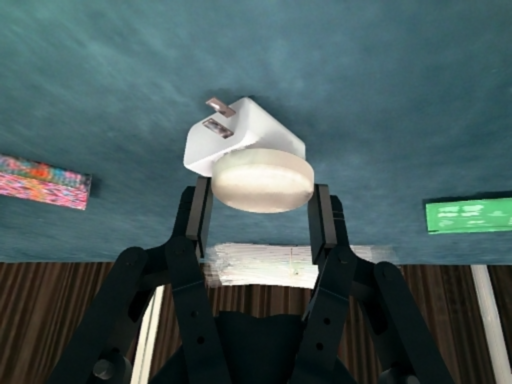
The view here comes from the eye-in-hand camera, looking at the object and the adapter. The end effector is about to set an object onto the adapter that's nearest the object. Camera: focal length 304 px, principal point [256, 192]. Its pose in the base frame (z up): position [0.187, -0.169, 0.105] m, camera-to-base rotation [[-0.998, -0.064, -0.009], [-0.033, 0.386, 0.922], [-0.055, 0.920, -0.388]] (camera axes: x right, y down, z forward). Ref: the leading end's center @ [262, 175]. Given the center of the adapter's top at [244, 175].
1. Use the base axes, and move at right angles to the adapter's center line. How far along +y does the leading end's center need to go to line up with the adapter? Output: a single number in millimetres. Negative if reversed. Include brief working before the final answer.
Move right ≈ -10.2 mm, along [-1.00, 0.00, 0.00]
Move farther from the camera ≈ 6.1 mm, along [0.00, 1.00, 0.00]
y: -10.2 × 0.0 + 6.1 × 1.0 = 6.1 mm
Answer: 6.1
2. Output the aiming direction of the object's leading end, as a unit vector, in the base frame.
[0.00, 0.04, -1.00]
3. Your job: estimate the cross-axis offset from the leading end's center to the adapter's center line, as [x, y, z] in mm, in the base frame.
[10.3, 6.1, 0.0]
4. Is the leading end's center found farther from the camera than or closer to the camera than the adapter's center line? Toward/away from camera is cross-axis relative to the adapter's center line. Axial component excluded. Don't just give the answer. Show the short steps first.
Leading end at [262, 175], adapter at [244, 175]
Gap along the axis ≈ 2.1 mm
Pushed straight on, it lands at [262, 172]
Its miss has a component of 4.8 px closer to the camera
Scale that way ≈ 0.79 px/mm
Offset = 4.8 / 0.79 = 6.1 mm
Answer: Closer
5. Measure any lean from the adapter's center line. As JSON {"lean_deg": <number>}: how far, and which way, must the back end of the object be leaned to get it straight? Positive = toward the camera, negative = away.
{"lean_deg": -2}
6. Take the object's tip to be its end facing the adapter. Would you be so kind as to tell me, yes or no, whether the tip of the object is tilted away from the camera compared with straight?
Yes
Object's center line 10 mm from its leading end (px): [261, 191]
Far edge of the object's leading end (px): [260, 196]
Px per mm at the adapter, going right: 1.8
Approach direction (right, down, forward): [0.05, -0.92, 0.39]
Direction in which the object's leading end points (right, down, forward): [0.05, -0.90, 0.42]
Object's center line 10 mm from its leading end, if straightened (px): [261, 192]
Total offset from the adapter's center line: 11.9 mm
